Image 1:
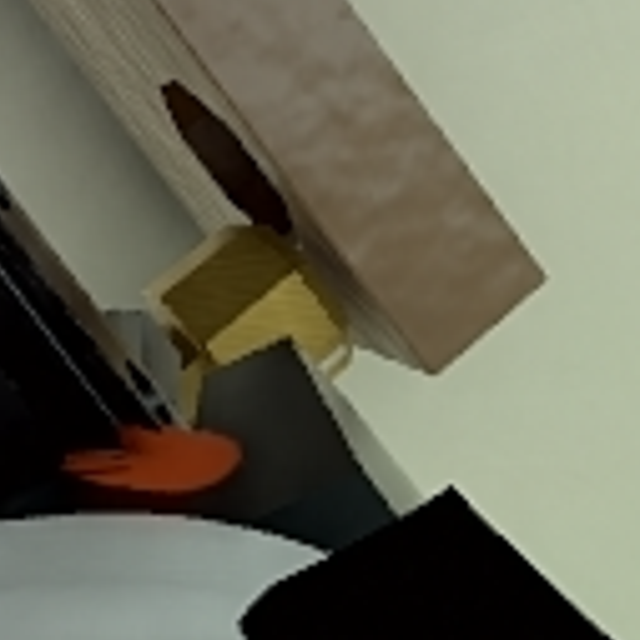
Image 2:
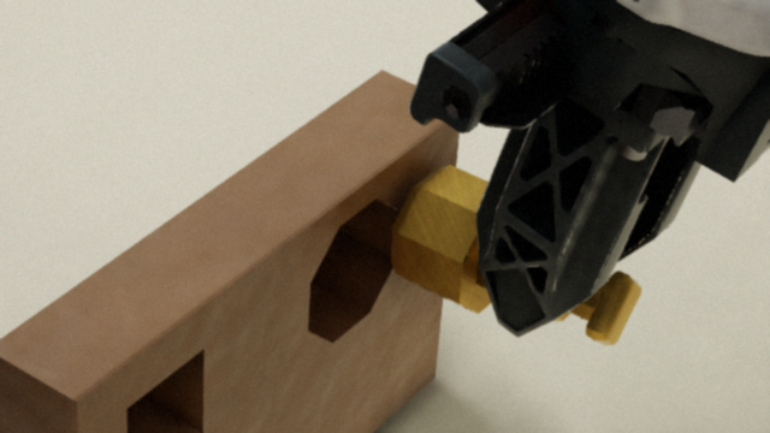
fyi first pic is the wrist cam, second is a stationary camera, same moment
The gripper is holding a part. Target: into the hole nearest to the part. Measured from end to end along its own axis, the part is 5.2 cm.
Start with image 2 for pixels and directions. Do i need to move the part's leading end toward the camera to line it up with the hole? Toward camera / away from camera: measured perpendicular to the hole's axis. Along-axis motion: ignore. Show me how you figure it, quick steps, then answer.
Image 2: leading end at (421,219), hole at (355,271)
Image 1: leading end at (300,280), hole at (227,165)
Let g be the gap along the axis, d the offset away from image 2's camera, and s the offset downward in image 2
s ≈ -16.1 mm
In image 2 it looks 7.7 mm out along the axis: 0.9 g + 0.44 d + 0.01 s = 7.7
In image 1 it looks 20.8 mm across the axis (down is positive): 0.61 d - 0.79 s = 20.8
Solving: g = 2.3 mm, d = 13.2 mm
=> yes

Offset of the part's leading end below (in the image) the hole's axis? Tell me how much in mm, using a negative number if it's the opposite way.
-16.1

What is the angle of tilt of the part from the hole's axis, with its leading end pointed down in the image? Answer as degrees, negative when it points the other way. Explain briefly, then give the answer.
Leading end at (421,219)
50 mm back along its center line: (618,311)
If it were straight, that would be at (618,316)
The difference has a component of 5.0 px up in the image
At about 4.85 px/mm, that's 5.0 / 4.85 = 1.0 mm
Its tail end leans asin(1.0 / 50) = 1° that way, so its leading end points down in the image
=> 1

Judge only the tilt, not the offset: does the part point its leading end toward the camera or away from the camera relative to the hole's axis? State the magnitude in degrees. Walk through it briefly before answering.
If it were straight, the part would be seen about 65° from end-on
It's seen about 63° from end-on
Its tail end leans 65 - 63 = 2° toward the camera, so its leading end points away from the camera
=> away, 2 degrees
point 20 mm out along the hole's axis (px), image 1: (125,245)
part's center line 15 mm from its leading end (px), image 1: (225,343)
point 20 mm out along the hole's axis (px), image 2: (432,310)
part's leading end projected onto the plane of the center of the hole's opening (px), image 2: (413,215)
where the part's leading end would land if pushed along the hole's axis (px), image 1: (312,271)

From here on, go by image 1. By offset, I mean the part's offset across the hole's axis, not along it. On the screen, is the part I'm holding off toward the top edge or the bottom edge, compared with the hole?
bottom

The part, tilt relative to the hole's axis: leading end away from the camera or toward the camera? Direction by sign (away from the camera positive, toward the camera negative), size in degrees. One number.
2

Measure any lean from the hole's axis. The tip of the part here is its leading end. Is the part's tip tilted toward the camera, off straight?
No.
